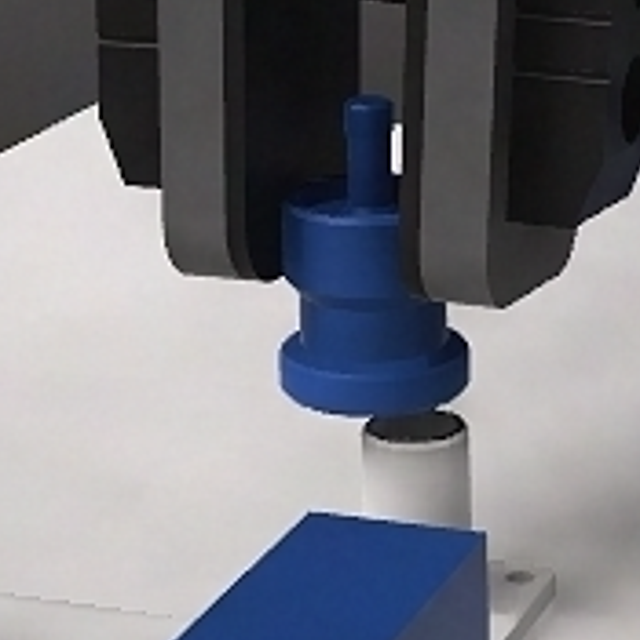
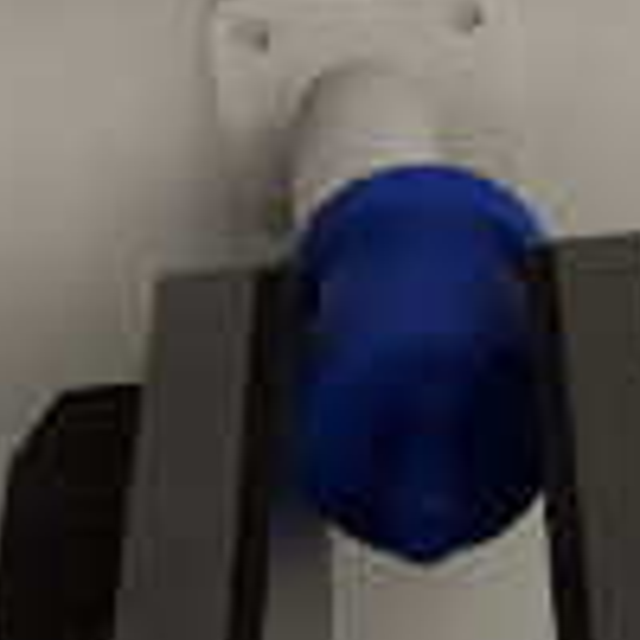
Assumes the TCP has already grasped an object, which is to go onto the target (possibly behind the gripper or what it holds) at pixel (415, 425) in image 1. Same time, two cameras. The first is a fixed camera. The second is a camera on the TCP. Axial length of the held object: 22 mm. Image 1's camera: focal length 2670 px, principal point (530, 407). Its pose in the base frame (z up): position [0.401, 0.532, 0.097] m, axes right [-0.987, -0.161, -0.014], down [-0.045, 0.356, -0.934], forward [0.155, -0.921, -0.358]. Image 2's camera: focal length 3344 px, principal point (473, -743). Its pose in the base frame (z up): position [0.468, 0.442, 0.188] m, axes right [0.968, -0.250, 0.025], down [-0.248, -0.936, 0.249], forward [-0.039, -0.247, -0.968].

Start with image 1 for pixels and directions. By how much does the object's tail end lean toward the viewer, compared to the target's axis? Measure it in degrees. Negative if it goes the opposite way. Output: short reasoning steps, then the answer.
If it were straight, the object would be seen about 70° from end-on
It's seen about 70° from end-on
Its tail end leans 70 - 70 = 0°
So: 0
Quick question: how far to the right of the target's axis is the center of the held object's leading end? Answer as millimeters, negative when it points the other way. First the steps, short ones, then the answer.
Leading end at (375, 386), target at (415, 425)
Gap along the axis ≈ 2.8 mm
Pushed straight on, it lands at (376, 420)
Its miss has a component of 38.2 px to the left
Scale that way ≈ 13.08 px/mm
Offset = 38.2 / 13.08 = 2.9 mm
So: -2.9
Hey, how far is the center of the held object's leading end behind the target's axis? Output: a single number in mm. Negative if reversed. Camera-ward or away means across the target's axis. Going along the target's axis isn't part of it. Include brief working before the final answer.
Image 1: leading end at (375, 386), target at (415, 425)
Image 2: leading end at (423, 277), target at (364, 252)
Let g be the gap along the axis, d the offset away from image 1's camera, and s the offset to the right in image 1
s ≈ -2.9 mm
In image 1 it looks 3.1 mm out along the axis: 0.93 g + 0.36 d = 3.1
In image 2 it looks 1.3 mm out along the axis: 0.52 g + 0.75 d + 0.41 s = 1.3
Solving: g = 2.8 mm, d = 1.4 mm
So: 1.4
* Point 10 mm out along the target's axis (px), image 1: (411, 302)
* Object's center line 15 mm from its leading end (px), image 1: (370, 197)
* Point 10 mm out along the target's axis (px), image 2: (363, 355)
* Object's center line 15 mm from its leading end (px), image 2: (423, 443)
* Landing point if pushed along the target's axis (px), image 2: (422, 249)
